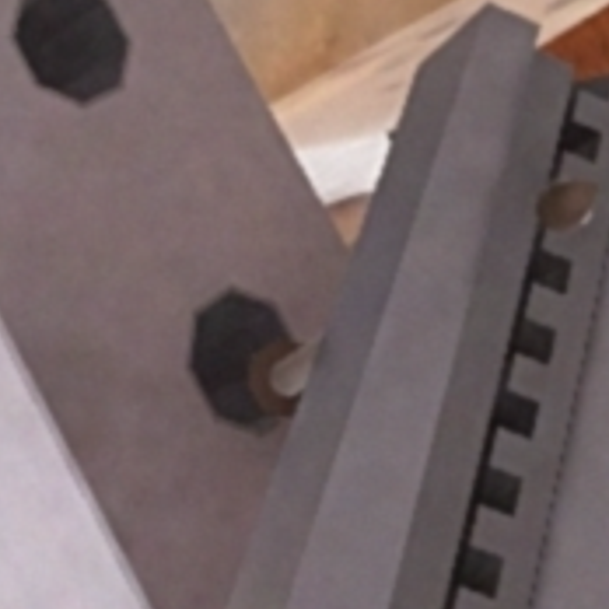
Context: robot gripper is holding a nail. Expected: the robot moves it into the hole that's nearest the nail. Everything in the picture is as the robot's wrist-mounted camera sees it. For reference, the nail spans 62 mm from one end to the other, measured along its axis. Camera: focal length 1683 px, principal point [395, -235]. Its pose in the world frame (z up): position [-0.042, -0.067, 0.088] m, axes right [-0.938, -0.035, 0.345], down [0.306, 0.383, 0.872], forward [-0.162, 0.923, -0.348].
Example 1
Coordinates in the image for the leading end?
[282, 380]
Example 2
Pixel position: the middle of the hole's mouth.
[245, 359]
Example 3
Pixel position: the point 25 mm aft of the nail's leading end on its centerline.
[378, 320]
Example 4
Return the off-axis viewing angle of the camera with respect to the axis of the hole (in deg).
39
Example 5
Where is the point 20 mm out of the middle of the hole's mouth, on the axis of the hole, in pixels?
[393, 289]
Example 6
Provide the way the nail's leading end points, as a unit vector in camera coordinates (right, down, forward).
[-0.33, 0.47, 0.82]
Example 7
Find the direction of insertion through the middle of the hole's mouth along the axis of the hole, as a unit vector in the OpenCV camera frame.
[-0.64, 0.49, 0.59]
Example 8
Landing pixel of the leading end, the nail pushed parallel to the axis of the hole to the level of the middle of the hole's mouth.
[258, 391]
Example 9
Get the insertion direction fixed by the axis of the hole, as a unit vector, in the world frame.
[0.65, 0.76, 0.00]
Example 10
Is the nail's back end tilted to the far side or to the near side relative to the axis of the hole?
Near side
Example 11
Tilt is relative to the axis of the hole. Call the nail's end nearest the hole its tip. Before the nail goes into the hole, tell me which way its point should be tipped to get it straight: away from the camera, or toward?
Toward
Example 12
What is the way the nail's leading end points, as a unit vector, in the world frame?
[0.33, 0.95, 0.01]
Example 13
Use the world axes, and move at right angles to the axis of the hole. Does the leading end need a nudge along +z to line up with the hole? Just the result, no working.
No
